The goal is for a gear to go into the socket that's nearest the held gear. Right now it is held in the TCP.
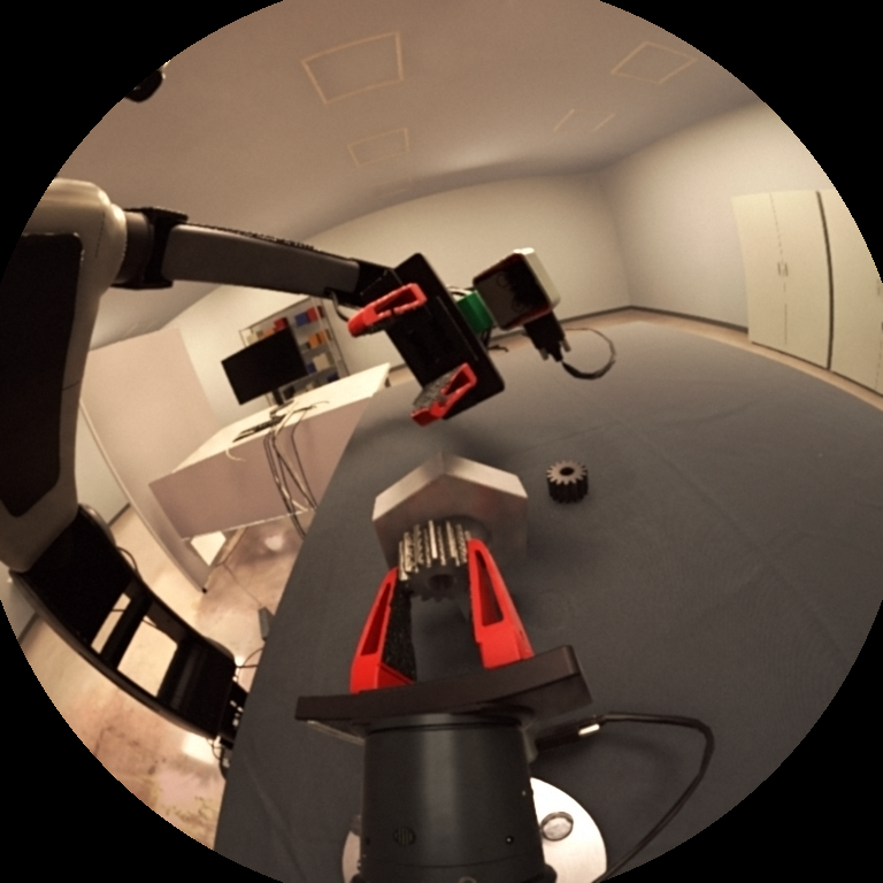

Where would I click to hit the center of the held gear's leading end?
(436, 545)
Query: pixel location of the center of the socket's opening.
(455, 543)
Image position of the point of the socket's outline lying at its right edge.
(493, 538)
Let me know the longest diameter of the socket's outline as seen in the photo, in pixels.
76 px
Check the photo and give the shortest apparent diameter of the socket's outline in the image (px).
54 px
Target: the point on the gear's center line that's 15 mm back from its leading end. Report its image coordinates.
(438, 566)
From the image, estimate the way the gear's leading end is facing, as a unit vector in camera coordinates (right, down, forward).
[-0.10, -0.52, 0.85]
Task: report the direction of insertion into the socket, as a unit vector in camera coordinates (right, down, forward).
[-0.07, -0.42, 0.90]
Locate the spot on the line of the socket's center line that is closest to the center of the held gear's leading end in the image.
(456, 548)
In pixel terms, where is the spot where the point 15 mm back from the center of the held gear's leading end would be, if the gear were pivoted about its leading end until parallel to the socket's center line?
(437, 564)
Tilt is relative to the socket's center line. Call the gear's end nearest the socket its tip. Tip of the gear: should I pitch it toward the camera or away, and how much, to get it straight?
Away, 7°
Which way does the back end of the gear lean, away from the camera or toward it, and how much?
Away from the camera, 7 degrees.
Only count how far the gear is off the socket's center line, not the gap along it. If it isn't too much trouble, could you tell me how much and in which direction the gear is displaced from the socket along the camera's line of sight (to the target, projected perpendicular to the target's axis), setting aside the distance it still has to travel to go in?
4 mm toward the camera
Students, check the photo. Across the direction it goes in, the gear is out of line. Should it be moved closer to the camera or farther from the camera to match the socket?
Farther
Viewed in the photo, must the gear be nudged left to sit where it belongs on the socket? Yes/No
No
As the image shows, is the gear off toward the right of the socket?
No
